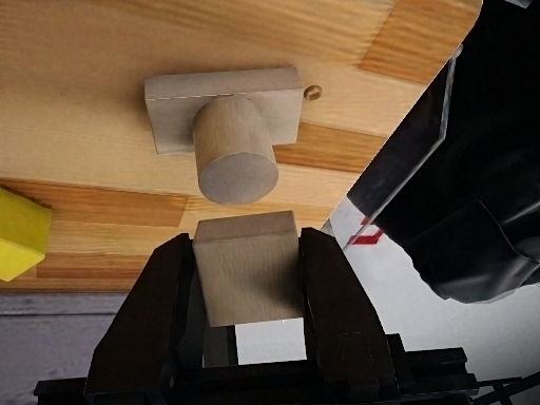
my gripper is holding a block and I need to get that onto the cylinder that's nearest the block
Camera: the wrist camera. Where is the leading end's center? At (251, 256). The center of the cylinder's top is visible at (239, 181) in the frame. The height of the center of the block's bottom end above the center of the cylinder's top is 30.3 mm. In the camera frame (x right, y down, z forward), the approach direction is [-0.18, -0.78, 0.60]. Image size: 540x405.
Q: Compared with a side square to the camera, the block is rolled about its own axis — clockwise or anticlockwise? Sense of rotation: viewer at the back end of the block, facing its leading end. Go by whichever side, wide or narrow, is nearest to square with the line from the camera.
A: anticlockwise
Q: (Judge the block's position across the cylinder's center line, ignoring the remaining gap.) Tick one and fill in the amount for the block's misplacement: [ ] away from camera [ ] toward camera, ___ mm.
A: Away from camera, 2.4 mm
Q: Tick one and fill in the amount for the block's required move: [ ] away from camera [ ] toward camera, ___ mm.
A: Toward camera, 2.4 mm
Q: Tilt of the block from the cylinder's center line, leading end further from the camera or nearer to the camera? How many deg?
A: 29.3° further
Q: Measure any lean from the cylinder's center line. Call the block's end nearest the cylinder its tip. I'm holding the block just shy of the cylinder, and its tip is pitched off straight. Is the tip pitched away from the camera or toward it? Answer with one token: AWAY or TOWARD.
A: AWAY
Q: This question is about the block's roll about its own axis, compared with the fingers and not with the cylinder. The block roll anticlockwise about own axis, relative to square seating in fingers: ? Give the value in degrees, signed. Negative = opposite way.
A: 1.6
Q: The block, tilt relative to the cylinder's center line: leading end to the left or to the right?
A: right
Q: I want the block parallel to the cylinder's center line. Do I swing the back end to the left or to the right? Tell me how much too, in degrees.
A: 6.4° right
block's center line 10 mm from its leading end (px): (251, 273)
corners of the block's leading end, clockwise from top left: (197, 219), (293, 208), (301, 290), (214, 300)
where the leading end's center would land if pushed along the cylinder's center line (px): (238, 185)
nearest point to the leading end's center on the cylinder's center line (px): (252, 252)
